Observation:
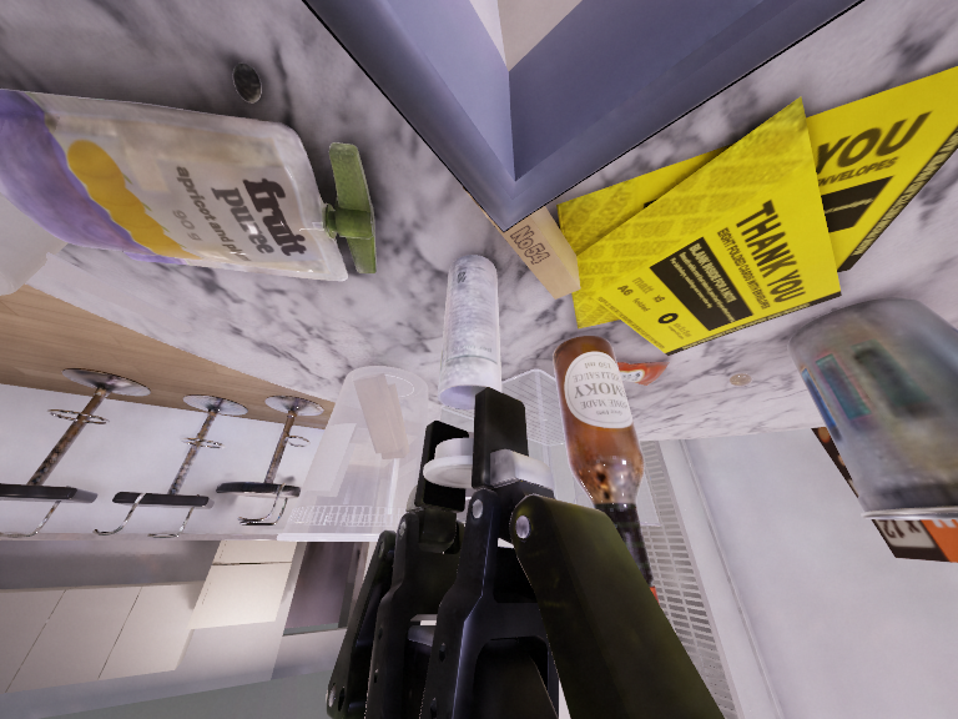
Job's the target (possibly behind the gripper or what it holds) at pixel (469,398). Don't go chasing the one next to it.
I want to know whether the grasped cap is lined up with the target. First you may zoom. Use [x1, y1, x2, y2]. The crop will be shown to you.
[390, 370, 530, 510]
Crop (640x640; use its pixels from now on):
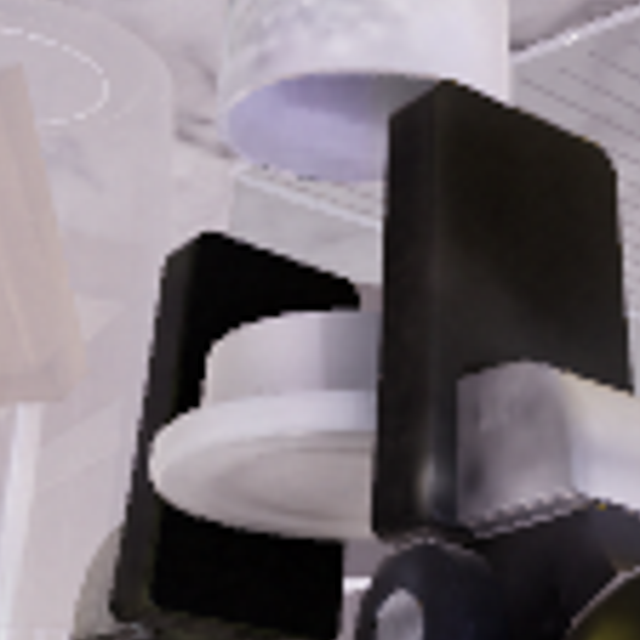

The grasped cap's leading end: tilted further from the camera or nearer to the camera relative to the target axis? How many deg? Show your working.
If it were straight, the grasped cap would be seen about 76° from end-on
It's seen about 70° from end-on
Its tail end leans 76 - 70 = 6° nearer to the camera, so its leading end points further from the camera
Answer: 6° further

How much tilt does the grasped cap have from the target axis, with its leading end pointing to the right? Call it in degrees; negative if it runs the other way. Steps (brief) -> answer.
Leading end at [358, 368]
10 mm back along its center line: [354, 481]
If it were straight, that would be at [355, 484]
The difference has a component of 0.7 px to the left
At about 11.51 px/mm, that's 0.7 / 11.51 = 0.1 mm
Its tail end leans asin(0.1 / 10) = 1° that way, so its leading end points to the right
Answer: 1
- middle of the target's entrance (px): [363, 131]
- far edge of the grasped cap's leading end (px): [356, 417]
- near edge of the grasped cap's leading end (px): [359, 310]
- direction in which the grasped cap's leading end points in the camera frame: [0.01, -0.80, 0.61]
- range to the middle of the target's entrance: 13.6 cm
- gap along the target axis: 23.9 mm
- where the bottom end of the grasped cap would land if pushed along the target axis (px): [364, 128]
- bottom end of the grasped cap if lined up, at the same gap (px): [357, 370]
